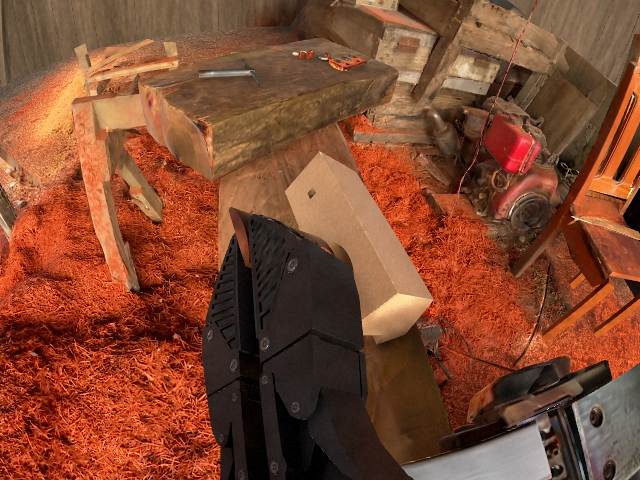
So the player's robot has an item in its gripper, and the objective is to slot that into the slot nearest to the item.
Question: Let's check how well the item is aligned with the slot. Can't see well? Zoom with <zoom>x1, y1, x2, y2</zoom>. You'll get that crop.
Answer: <zoom>190, 120, 430, 360</zoom>
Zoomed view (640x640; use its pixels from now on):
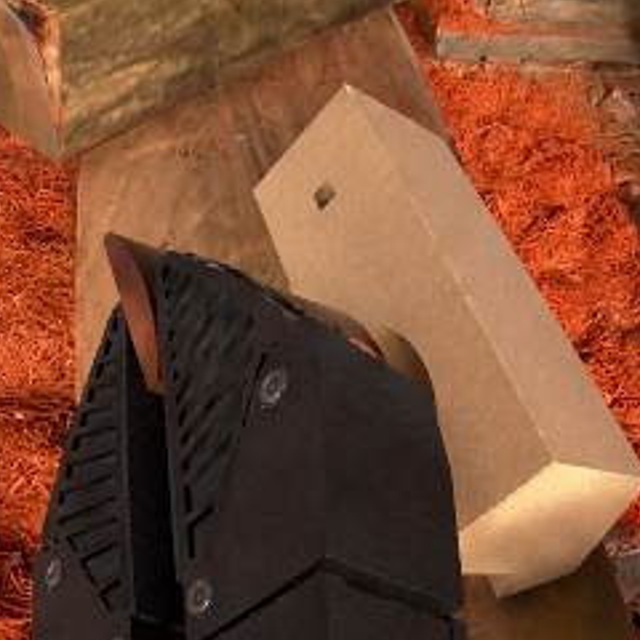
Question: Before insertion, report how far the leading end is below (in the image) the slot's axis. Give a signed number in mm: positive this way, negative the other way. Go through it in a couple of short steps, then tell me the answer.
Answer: Leading end at x=375, y=364, slot at x=410, y=377
Gap along the axis ≈ 11.3 mm
Pushed straight in, it lands at x=406, y=372
Its miss has a component of 3.4 px toward the top of the picture
Scale that way ≈ 4.04 px/mm
Offset = 3.4 / 4.04 = 0.8 mm
=> -0.8
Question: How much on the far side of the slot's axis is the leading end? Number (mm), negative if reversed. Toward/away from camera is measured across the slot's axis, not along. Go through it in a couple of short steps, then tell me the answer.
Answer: Leading end at x=375, y=364, slot at x=410, y=377
Gap along the axis ≈ 11.3 mm
Pushed straight in, it lands at x=406, y=372
Its miss has a component of 5.4 px to the far side
Scale that way ≈ 2.99 px/mm
Offset = 5.4 / 2.99 = 1.8 mm
=> +1.8
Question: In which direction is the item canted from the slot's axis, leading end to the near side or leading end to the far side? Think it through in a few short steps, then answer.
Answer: Leading end at x=375, y=364
50 mm back along its center line: x=230, y=324
If it were straight, that would be at x=206, y=317
The difference has a component of 22.1 px to the near side
At about 2.86 px/mm, that's 22.1 / 2.86 = 7.7 mm
Its back end leans asin(7.7 / 50) = 9° that way, so its leading end points to the far side
=> far side
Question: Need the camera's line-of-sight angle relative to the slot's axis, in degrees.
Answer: 42 degrees
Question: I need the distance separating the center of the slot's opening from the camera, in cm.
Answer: 21.3 cm
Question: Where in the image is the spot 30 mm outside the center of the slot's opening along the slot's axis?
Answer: x=323, y=353
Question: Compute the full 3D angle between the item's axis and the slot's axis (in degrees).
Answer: 9 degrees
